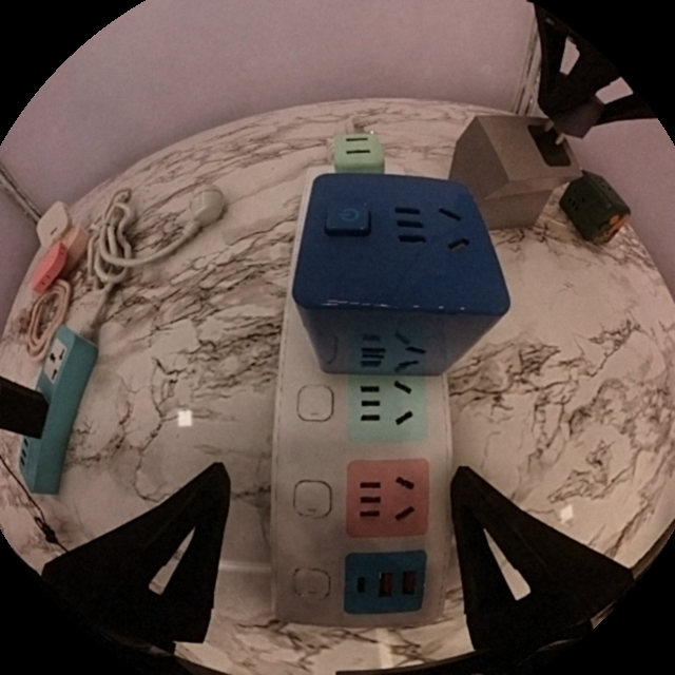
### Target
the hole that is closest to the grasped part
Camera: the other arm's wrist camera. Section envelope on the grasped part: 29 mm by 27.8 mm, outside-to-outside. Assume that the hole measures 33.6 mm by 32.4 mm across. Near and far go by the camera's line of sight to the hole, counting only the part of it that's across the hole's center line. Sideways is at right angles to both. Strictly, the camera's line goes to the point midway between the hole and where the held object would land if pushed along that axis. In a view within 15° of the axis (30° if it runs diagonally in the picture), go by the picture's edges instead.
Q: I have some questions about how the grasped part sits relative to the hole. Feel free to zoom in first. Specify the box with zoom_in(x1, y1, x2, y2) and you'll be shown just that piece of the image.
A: zoom_in(480, 80, 590, 190)
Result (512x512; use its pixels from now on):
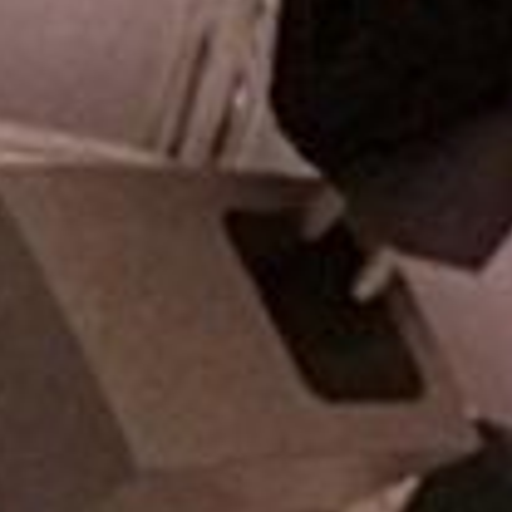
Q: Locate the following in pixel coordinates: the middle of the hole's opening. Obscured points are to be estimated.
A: (329, 304)
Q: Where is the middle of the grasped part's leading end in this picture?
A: (331, 265)
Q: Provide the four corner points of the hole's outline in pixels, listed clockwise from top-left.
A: (211, 207), (341, 216), (434, 401), (312, 404)
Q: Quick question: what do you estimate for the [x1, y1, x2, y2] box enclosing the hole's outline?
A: [211, 207, 434, 404]
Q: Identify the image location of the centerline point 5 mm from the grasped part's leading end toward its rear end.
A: (346, 243)
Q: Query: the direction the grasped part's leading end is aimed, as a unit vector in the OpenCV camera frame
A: [0.04, 0.16, 0.99]
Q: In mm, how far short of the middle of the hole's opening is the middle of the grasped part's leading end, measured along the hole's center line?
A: 4.9 mm
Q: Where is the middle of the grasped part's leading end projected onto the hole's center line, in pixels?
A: (347, 291)
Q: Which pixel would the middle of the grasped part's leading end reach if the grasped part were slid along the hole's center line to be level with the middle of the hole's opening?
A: (313, 278)
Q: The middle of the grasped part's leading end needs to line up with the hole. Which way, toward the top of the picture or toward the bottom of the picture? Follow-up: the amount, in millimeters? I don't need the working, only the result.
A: 4.5 mm down
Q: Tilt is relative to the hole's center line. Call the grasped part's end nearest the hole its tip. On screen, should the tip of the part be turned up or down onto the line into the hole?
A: up
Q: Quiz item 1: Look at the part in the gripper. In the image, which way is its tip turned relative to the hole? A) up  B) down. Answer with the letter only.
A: B
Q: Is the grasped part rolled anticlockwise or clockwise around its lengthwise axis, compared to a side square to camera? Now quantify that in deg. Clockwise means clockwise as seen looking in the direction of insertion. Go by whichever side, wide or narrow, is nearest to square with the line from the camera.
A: 30 deg clockwise
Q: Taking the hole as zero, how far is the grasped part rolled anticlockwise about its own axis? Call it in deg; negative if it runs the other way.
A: -1
